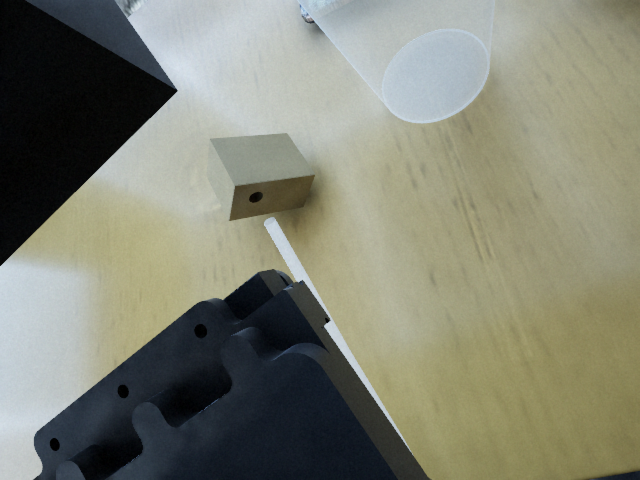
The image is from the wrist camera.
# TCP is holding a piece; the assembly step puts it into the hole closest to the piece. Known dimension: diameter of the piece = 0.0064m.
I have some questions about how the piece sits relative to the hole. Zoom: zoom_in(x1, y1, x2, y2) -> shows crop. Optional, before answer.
zoom_in(200, 170, 320, 290)
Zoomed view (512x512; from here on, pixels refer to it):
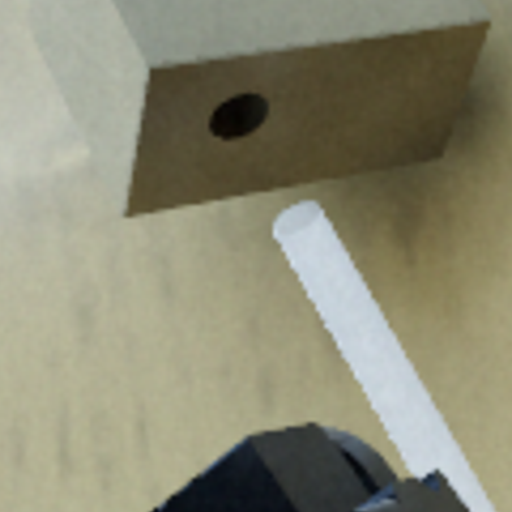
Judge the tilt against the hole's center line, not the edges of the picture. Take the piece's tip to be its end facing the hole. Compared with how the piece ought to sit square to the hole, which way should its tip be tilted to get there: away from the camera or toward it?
Away from the camera
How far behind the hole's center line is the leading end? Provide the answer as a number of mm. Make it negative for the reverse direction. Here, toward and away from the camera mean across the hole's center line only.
+5.2
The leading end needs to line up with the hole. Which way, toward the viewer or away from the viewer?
Toward
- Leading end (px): [296, 219]
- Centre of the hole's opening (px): [239, 116]
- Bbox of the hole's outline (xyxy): [209, 93, 268, 139]
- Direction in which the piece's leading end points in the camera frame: [-0.49, -0.77, 0.40]
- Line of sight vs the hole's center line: 52°
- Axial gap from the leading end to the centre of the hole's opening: 14.2 mm
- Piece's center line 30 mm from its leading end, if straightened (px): [400, 406]
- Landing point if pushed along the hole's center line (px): [251, 138]
